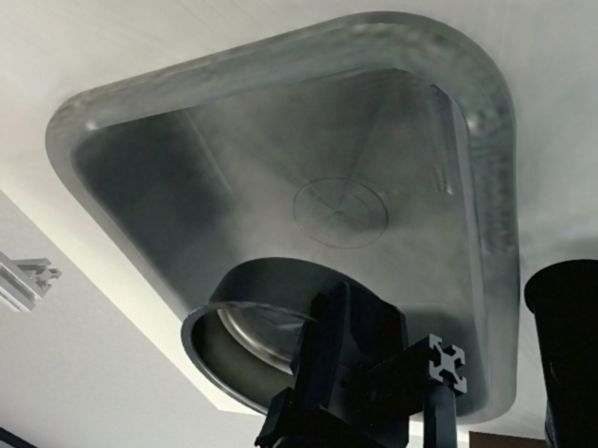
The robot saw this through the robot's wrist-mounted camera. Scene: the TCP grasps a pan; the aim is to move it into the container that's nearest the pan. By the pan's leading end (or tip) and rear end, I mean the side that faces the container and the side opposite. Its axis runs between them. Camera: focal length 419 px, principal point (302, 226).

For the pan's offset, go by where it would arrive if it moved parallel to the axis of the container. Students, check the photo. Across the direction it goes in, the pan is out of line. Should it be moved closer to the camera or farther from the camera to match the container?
Farther

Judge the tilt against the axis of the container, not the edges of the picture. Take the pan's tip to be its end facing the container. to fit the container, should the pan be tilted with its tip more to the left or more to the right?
left

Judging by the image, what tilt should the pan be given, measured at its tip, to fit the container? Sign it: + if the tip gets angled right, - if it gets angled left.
-4°

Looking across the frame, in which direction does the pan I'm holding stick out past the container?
To the right.

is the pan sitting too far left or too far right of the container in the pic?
too far right

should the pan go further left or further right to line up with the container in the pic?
further left
